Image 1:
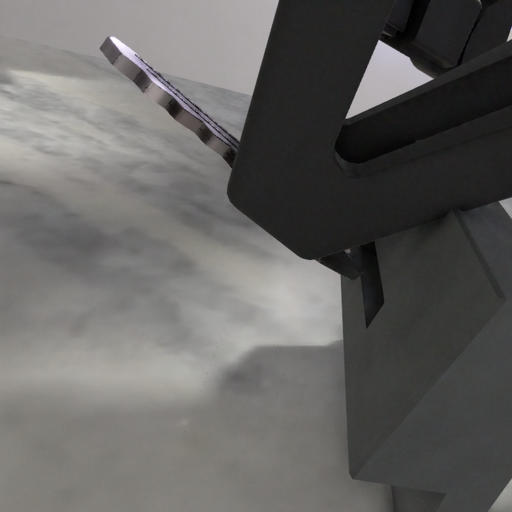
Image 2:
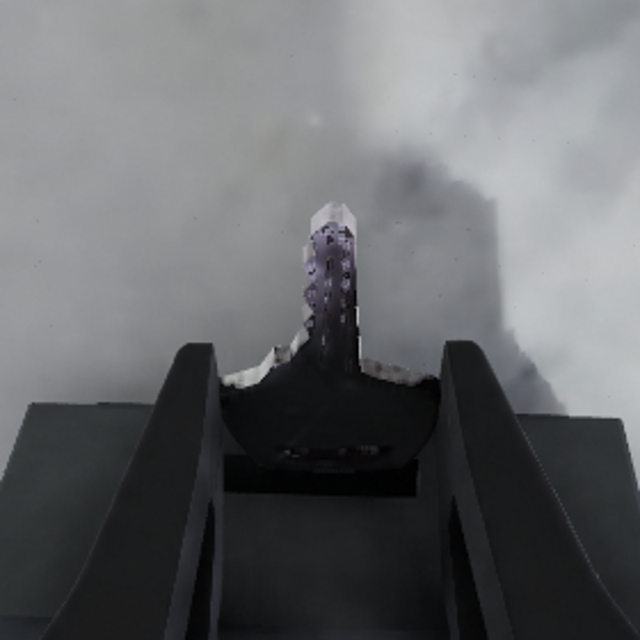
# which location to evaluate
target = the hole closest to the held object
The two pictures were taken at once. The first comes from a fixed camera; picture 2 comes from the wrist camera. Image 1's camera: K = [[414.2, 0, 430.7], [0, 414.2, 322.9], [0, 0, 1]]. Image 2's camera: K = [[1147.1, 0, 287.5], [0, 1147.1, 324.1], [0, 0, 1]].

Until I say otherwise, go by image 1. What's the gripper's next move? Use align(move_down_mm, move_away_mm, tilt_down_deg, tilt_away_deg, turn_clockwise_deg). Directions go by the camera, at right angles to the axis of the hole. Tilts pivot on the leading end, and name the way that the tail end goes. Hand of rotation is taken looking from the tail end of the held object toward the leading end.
align(1.4, -2.8, 16, 7, 2)

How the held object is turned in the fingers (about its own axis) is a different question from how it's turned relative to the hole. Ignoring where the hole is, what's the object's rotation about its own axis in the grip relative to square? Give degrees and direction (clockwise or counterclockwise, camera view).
2° clockwise

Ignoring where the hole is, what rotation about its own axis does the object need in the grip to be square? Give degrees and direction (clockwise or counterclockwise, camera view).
2° counterclockwise
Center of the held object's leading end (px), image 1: (359, 258)
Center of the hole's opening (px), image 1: (369, 270)
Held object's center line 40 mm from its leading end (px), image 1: (151, 79)
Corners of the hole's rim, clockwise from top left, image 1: (371, 224), (385, 302), (366, 329), (357, 247)
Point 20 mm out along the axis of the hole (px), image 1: (262, 225)
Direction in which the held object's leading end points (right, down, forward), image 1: [0.62, 0.53, 0.58]
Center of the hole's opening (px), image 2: (303, 475)
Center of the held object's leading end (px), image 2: (329, 464)
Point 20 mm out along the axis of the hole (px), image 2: (300, 344)
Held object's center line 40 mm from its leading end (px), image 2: (334, 255)
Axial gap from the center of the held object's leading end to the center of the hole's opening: 1.8 mm
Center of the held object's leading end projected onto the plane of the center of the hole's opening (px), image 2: (329, 475)
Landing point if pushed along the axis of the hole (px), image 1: (367, 262)

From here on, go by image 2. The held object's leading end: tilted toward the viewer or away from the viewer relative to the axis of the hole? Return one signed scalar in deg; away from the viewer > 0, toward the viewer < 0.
+18

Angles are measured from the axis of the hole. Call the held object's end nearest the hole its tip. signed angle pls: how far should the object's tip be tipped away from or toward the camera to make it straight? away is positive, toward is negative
-18°
